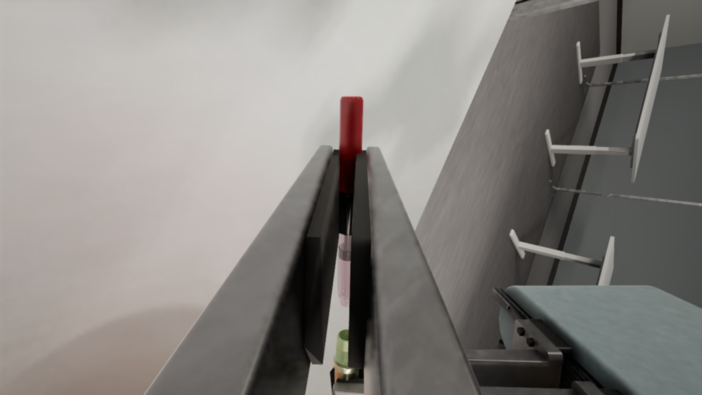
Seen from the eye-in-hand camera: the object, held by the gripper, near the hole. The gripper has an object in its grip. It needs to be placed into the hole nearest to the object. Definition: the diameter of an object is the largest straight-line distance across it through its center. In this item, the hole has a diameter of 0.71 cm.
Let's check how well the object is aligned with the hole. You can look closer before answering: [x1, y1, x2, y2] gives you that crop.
[260, 205, 450, 395]
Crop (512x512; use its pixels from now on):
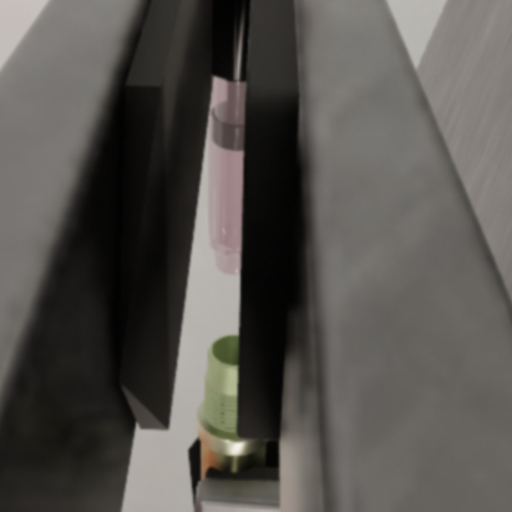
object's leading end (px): (234, 260)
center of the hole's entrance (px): (236, 350)
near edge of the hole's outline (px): (235, 365)
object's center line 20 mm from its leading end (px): (237, 133)
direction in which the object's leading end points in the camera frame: [-0.02, 0.93, 0.38]
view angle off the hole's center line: 56 degrees
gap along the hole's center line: 17.3 mm
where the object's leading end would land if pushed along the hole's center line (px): (231, 376)
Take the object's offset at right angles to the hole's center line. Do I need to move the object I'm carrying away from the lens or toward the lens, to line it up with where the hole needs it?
I need to move it away from the lens.
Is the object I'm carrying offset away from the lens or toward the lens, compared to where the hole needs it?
It's offset toward the lens.
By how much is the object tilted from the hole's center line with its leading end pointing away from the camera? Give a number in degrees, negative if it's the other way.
13
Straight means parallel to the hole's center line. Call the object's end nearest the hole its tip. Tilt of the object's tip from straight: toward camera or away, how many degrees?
Away, 13°
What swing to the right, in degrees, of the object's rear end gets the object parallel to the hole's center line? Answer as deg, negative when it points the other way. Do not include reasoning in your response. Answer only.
0
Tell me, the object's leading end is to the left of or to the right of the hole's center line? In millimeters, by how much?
0.6 mm left
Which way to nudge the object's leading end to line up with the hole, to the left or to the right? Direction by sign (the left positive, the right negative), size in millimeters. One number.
-0.6
